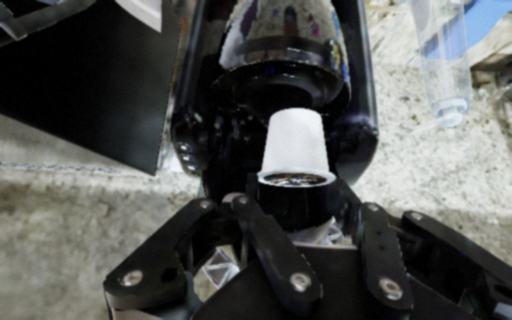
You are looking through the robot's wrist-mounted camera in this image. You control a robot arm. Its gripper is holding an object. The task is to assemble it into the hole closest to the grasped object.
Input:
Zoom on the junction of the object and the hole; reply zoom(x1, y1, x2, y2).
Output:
zoom(230, 0, 400, 170)
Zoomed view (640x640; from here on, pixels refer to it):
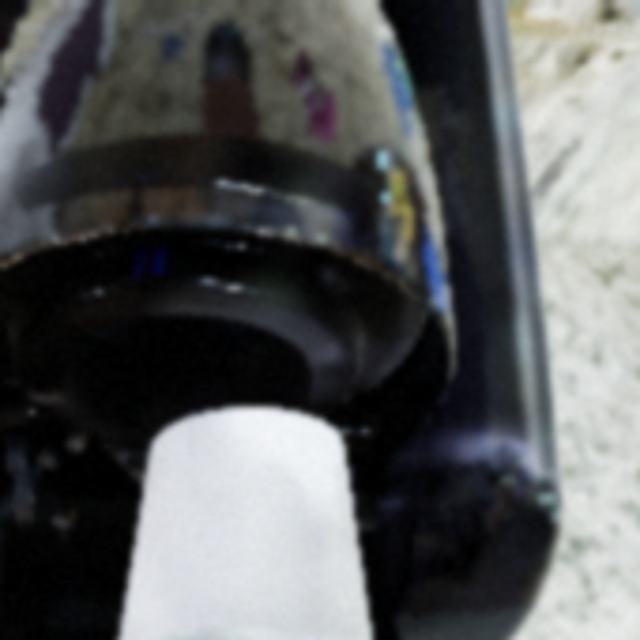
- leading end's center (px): [245, 453]
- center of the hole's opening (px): [181, 383]
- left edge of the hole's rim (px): [55, 382]
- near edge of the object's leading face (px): [250, 407]
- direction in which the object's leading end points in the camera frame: [0.05, -0.96, 0.27]
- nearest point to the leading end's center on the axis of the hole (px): [179, 433]
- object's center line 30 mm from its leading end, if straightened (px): [241, 607]
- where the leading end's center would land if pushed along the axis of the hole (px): [247, 404]
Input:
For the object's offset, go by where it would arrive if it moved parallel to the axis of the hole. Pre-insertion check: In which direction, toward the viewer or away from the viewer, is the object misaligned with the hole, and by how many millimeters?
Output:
Away from the viewer, 8 mm
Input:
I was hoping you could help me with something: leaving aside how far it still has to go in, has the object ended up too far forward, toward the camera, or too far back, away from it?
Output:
back
